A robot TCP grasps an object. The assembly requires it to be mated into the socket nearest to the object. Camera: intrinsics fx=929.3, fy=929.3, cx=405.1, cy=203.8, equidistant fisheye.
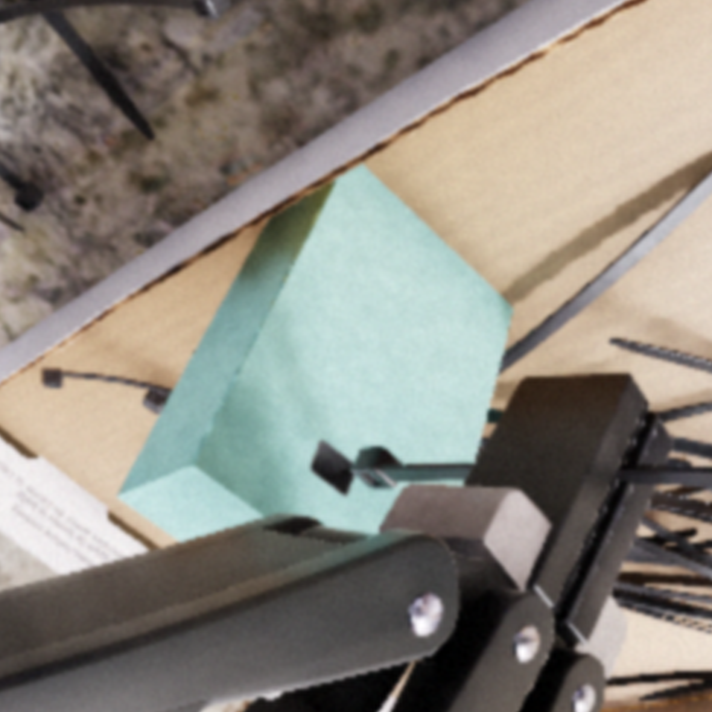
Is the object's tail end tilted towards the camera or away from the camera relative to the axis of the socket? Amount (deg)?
Towards, 3°

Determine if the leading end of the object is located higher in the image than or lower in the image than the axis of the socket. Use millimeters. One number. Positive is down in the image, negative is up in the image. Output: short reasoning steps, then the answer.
Leading end at [363, 468], socket at [334, 468]
Gap along the axis ≈ 8.2 mm
Pushed straight in, it lands at [336, 478]
Its miss has a component of 10.8 px down in the image
Scale that way ≈ 5.14 px/mm
Offset = 10.8 / 5.14 = 2.1 mm
So: +2.1

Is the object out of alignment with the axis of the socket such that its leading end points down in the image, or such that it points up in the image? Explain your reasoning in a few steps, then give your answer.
Leading end at [363, 468]
50 mm back along its center line: [589, 467]
If it were straight, that would be at [577, 388]
The difference has a component of 77.7 px down in the image
At about 6.5 px/mm, that's 77.7 / 6.5 = 12.0 mm
Its tail end leans asin(12.0 / 50) = 14° that way, so its leading end points up in the image
So: Up

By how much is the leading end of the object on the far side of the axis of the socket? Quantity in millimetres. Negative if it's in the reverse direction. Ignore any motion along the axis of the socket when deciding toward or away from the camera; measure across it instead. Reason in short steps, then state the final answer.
Leading end at [363, 468], socket at [334, 468]
Gap along the axis ≈ 8.2 mm
Pushed straight in, it lands at [336, 478]
Its miss has a component of 1.4 px towards the camera
Scale that way ≈ 3.85 px/mm
Offset = 1.4 / 3.85 = 0.4 mm
So: -0.4

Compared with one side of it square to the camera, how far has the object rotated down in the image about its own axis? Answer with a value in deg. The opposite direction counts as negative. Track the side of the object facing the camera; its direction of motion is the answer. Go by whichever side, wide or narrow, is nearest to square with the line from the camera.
-33

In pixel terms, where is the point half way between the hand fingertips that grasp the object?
[598, 411]

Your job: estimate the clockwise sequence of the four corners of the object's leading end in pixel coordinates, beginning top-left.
[357, 446], [381, 468], [370, 490], [346, 469]

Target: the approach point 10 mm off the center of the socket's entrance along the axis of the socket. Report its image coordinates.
[367, 455]

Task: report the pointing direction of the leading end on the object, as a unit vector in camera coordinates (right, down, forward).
[-0.71, 0.19, 0.68]

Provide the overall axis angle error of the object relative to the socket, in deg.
14°
